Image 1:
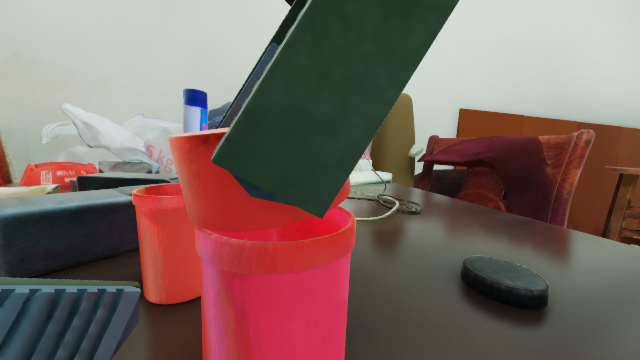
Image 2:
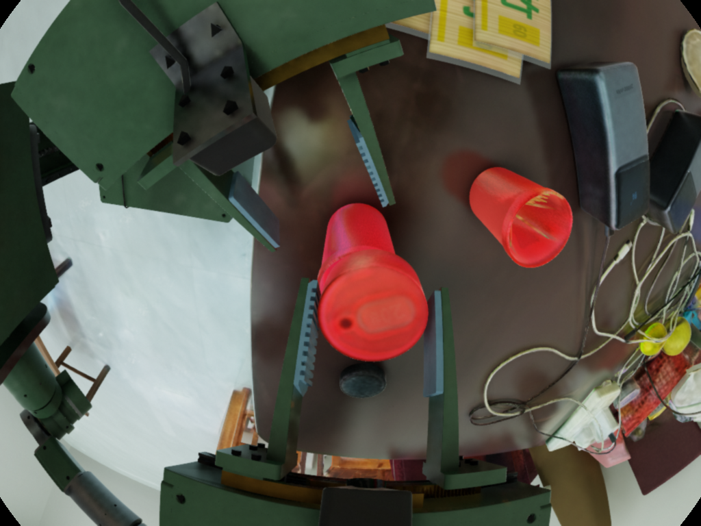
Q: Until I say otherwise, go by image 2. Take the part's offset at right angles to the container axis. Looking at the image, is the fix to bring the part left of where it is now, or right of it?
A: The fix is to bring it left.
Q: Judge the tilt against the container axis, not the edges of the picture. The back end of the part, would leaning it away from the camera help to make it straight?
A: Yes
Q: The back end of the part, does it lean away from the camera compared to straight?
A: No
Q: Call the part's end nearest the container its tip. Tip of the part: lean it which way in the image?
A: Left
